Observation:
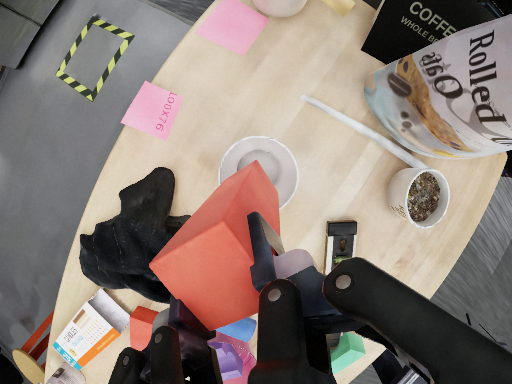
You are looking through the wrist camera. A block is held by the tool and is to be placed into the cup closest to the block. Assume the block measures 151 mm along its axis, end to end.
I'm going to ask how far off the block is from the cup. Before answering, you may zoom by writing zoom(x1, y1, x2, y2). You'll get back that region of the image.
zoom(170, 80, 350, 260)
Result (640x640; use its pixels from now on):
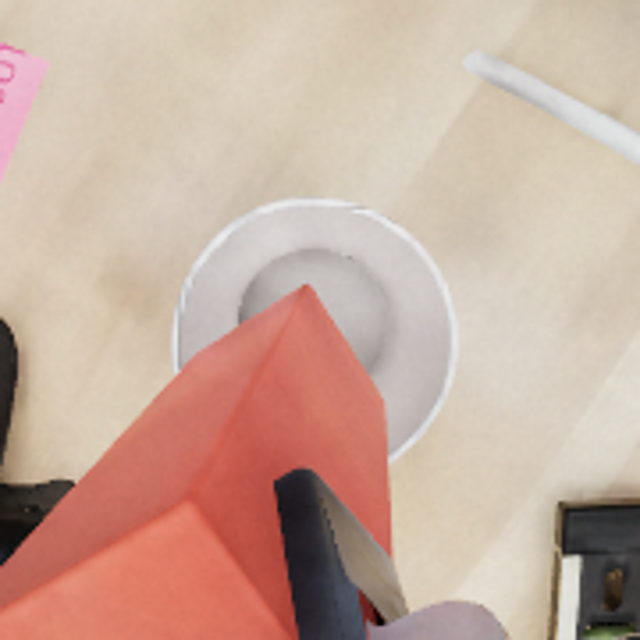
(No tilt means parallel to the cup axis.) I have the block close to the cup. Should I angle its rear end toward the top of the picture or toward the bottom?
Top
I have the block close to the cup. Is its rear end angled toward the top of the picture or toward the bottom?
Bottom
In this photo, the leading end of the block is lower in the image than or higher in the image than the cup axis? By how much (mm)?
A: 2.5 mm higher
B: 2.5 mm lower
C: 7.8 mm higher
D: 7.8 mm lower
D
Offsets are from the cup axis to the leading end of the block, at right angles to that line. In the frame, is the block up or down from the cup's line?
It's down from the line in the frame.
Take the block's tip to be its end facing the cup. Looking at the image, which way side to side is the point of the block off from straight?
Right
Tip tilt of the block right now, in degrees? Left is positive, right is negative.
-4°
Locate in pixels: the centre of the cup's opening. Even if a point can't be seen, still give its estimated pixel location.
x=313, y=343
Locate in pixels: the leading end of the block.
x=290, y=378
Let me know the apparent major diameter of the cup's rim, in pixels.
274 px
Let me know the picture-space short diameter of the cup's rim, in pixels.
268 px
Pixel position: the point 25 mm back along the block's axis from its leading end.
x=280, y=403
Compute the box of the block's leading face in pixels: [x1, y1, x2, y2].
[193, 280, 386, 470]
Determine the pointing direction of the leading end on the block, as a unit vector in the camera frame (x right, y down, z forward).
[0.07, -0.25, 0.97]
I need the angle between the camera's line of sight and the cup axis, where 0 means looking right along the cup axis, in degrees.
4°
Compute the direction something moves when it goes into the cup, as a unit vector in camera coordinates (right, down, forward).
[0.00, -0.14, 0.99]
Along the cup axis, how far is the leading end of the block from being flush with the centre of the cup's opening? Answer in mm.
Unclear when looking along the axis: probably 4 to 29 mm. A look from the side would settle it.
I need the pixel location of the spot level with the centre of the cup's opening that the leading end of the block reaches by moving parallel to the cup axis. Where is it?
x=291, y=371
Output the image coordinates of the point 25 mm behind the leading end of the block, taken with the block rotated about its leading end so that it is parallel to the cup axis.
x=287, y=391
